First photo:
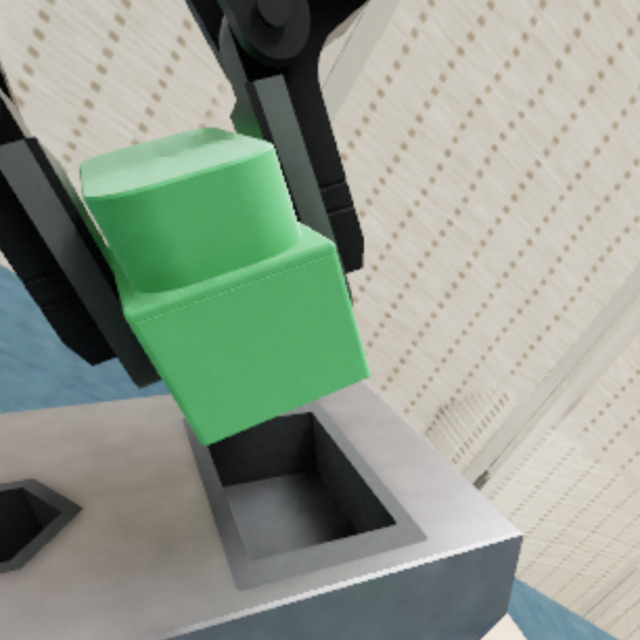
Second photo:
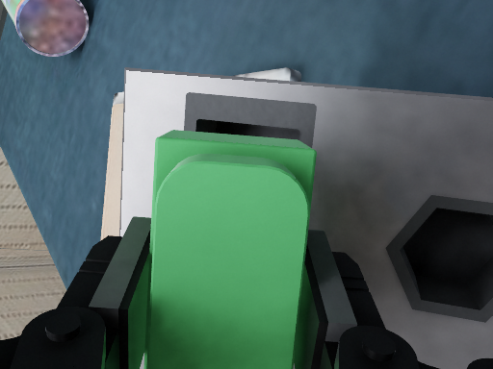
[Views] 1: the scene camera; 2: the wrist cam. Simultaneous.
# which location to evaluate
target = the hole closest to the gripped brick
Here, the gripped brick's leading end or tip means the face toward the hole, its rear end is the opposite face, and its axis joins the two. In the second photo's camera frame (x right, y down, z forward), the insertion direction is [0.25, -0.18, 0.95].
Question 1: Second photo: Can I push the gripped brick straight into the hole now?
Not yet. Swing the gripped brick's rear end 16° to the left, pivoting on its leading end. Move the gripped brick 5.2 mm to the left. Then guide it straight in.
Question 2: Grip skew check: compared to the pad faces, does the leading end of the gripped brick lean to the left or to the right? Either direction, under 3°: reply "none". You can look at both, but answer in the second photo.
none
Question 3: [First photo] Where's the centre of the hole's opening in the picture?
(287, 470)
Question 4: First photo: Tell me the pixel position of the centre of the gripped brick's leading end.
(248, 348)
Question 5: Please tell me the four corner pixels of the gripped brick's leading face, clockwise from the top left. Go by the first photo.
(158, 328), (277, 286), (372, 376), (202, 447)
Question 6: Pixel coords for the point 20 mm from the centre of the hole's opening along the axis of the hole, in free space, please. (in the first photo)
(278, 396)
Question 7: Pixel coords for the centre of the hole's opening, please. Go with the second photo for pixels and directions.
(238, 225)
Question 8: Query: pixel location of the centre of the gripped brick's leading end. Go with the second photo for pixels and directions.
(225, 260)
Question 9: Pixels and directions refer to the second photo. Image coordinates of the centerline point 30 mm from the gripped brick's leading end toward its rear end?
(224, 311)
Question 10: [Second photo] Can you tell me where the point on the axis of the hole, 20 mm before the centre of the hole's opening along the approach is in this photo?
(219, 243)
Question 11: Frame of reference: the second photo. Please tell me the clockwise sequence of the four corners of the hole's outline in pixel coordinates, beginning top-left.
(196, 118), (300, 129), (279, 328), (184, 309)
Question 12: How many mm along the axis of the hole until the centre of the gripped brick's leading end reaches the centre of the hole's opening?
31.5 mm
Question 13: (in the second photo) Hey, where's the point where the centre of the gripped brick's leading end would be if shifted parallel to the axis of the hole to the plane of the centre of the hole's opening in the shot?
(254, 227)
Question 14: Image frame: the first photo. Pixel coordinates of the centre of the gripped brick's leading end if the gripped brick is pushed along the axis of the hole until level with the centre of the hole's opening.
(267, 474)
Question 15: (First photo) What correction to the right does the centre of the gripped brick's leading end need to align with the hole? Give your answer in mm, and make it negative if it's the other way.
+5.1
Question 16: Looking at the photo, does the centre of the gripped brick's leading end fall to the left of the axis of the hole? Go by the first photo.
Yes
